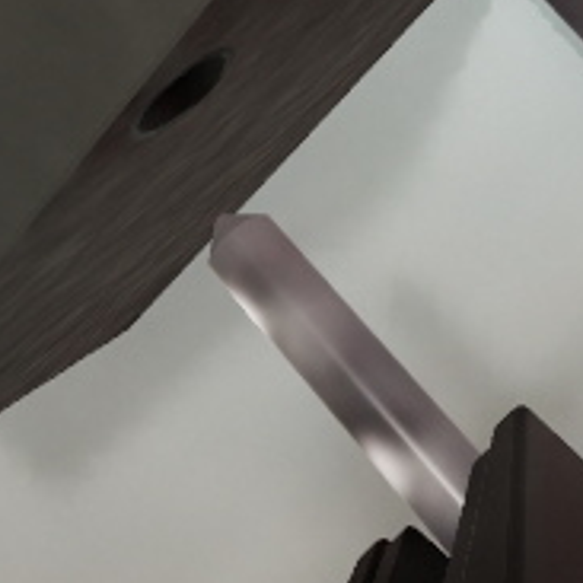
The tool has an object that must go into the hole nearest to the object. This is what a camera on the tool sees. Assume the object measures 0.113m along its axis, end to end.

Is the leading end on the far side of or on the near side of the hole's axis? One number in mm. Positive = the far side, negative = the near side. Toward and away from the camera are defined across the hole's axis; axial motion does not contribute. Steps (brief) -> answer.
Leading end at (219, 218), hole at (182, 94)
Gap along the axis ≈ 11.6 mm
Pushed straight in, it lands at (142, 135)
Its miss has a component of 4.9 px to the far side
Scale that way ≈ 2.58 px/mm
Offset = 4.9 / 2.58 = 1.9 mm
Final answer: +1.9
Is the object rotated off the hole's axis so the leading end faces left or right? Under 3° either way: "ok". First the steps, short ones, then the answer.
Leading end at (219, 218)
30 mm back along its center line: (411, 440)
If it were straight, that would be at (419, 432)
The difference has a component of 8.9 px left
At about 10.34 px/mm, that's 8.9 / 10.34 = 0.9 mm
Its back end leans asin(0.9 / 30) = 2° that way, so its leading end points right
Final answer: ok
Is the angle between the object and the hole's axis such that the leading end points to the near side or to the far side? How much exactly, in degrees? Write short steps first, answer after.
If it were straight, the object would be seen about 81° from end-on
It's seen about 68° from end-on
Its back end leans 81 - 68 = 13° to the near side, so its leading end points to the far side
Final answer: 13° to the far side
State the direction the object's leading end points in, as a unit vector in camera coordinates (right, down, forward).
[-0.67, -0.70, 0.24]
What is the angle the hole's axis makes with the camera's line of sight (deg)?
75
